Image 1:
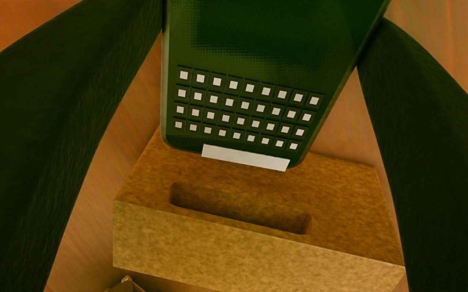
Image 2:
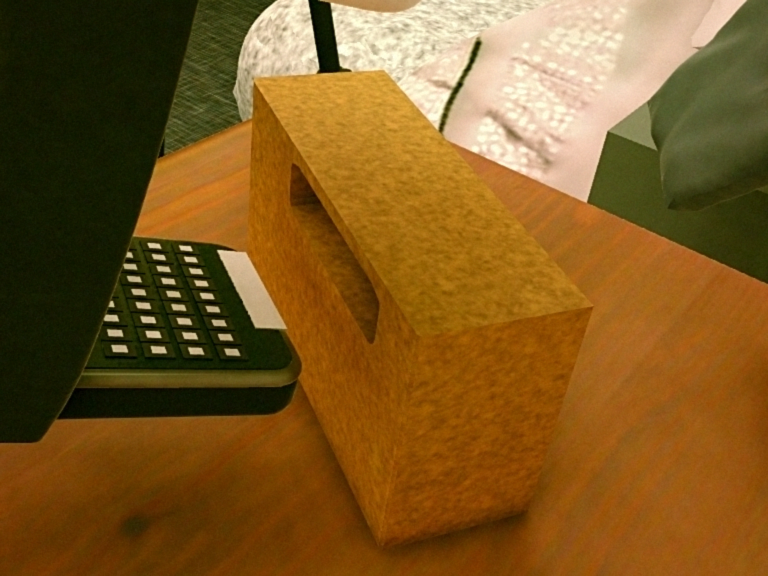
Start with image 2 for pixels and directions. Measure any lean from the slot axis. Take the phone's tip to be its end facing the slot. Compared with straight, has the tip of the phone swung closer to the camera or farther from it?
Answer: farther

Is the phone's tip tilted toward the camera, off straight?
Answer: No.

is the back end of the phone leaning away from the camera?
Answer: no

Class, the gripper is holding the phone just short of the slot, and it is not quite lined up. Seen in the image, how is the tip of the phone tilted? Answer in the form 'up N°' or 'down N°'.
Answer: down 10.2°

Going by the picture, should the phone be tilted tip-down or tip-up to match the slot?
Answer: tip-up

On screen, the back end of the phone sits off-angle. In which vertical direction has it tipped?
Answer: Up

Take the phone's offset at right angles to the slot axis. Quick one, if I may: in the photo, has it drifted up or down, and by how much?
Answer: Down, 14.8 mm

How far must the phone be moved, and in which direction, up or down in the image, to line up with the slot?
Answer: 14.8 mm up

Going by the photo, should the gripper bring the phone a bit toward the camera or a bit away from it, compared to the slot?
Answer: A bit toward the camera, 1.8 mm.

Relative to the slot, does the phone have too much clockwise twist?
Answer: No.

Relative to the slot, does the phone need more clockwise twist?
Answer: Yes.

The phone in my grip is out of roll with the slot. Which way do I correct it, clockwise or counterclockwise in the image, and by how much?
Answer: Clockwise, by 4.9°.
